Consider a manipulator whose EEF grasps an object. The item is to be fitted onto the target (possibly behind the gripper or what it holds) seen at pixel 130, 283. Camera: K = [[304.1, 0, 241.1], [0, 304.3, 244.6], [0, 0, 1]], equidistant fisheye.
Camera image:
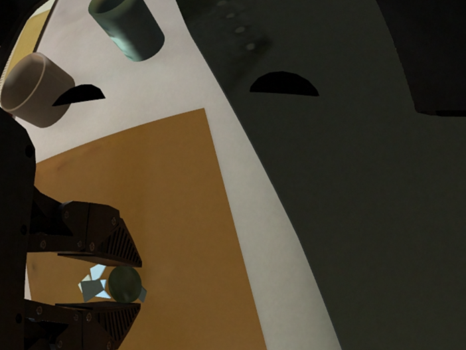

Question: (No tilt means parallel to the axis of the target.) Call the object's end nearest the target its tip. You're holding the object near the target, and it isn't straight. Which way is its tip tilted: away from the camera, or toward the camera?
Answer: toward
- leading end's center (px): [127, 284]
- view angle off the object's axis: 39°
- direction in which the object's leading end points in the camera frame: [0.30, 0.03, 0.95]
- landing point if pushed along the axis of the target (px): [130, 283]
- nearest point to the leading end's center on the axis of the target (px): [126, 284]
